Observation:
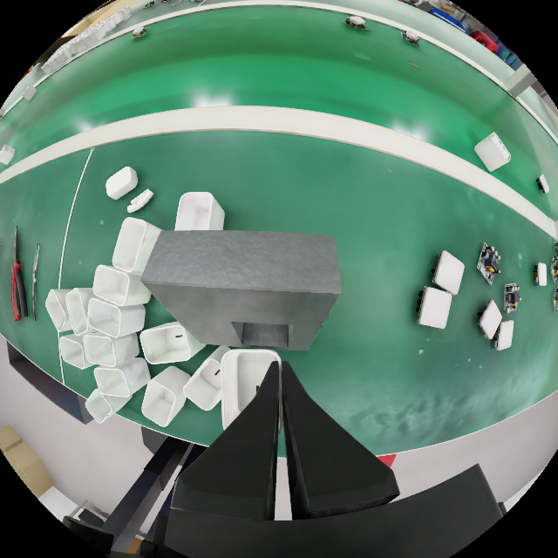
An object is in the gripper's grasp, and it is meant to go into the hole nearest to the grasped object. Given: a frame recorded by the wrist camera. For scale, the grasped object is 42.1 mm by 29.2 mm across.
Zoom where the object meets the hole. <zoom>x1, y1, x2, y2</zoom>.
<zoom>190, 290, 320, 420</zoom>
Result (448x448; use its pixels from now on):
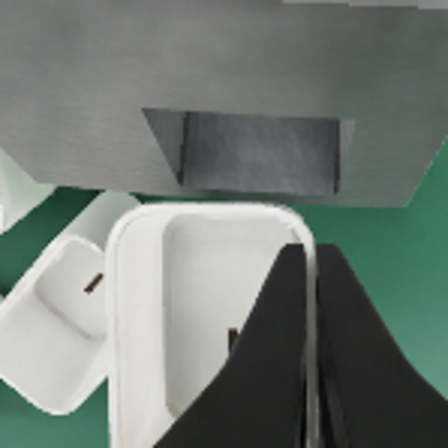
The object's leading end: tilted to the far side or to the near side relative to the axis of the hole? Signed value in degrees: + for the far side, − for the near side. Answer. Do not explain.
-13.6
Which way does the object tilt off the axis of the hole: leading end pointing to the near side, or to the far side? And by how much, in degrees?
Near side, 13.6°
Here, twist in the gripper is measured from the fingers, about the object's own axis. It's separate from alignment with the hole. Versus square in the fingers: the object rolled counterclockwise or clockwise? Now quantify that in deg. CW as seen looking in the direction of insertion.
Clockwise, 0.4°
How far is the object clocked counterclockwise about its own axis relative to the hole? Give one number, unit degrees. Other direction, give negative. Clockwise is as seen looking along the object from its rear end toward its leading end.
0.0
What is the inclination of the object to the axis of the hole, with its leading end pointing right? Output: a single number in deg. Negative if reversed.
-4.6
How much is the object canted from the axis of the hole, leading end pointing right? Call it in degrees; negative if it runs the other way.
-4.6
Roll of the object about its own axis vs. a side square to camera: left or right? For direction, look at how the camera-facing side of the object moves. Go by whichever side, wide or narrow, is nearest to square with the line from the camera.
Left
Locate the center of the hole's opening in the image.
(253,159)
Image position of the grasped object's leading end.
(222,202)
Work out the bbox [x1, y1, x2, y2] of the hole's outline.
[140, 107, 356, 195]
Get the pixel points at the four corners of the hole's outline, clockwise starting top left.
(140,107), (356,119), (337,195), (179,186)
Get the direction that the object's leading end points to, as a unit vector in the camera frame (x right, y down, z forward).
[-0.02, -0.95, 0.30]
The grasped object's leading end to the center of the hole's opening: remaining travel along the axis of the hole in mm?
7.9 mm
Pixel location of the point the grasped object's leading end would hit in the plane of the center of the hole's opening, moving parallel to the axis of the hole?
(226,157)
